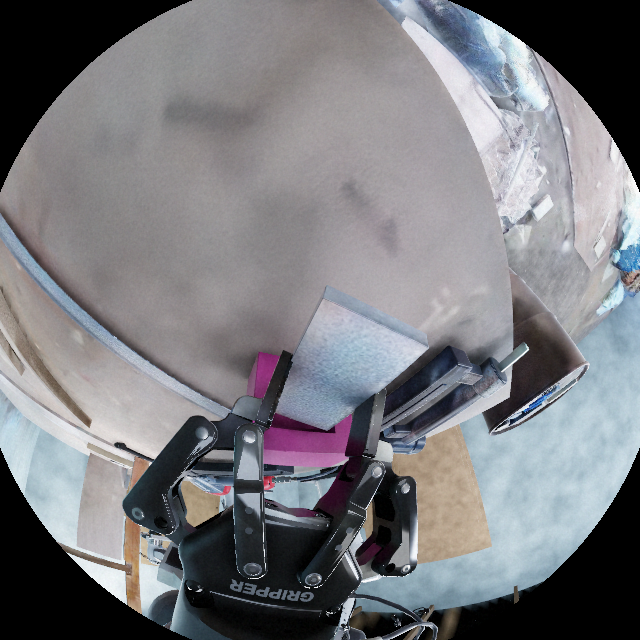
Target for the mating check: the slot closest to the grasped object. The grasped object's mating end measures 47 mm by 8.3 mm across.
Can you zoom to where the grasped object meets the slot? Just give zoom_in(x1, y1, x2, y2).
zoom_in(180, 250, 410, 480)
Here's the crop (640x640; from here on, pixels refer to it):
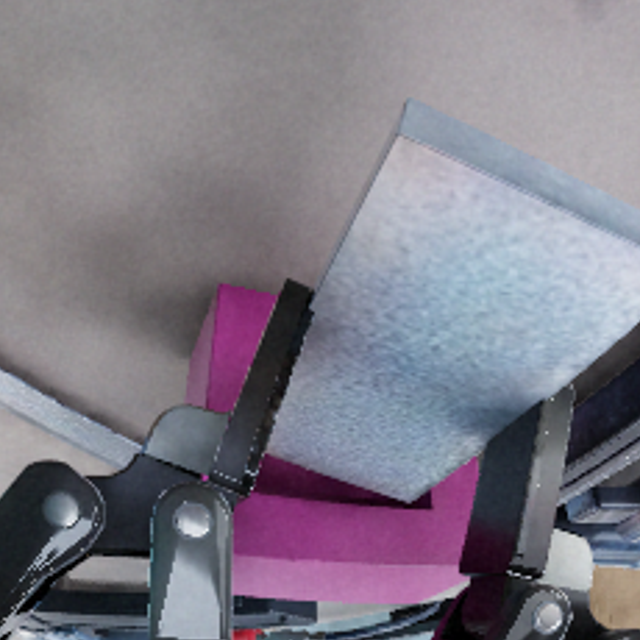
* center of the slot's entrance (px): (343, 480)
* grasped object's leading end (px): (330, 462)
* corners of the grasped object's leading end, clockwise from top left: (249, 417), (415, 476), (410, 503), (240, 444)
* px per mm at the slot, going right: 3.6
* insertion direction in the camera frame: [-0.41, 0.68, 0.61]
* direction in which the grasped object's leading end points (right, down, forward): [-0.36, 0.64, 0.67]
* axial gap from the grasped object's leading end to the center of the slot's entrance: 6.9 mm
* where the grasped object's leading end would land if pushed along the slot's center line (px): (321, 472)
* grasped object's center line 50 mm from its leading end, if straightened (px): (416, 368)

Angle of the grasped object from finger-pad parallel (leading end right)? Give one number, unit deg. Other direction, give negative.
-0.1

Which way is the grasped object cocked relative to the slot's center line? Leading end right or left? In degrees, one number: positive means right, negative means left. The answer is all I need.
3.0

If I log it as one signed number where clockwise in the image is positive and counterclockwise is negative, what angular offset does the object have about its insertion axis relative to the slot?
14.3°

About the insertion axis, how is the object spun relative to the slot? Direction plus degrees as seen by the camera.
CW 14.3°

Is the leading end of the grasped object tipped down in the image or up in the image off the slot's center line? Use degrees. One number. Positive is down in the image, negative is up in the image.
-4.1
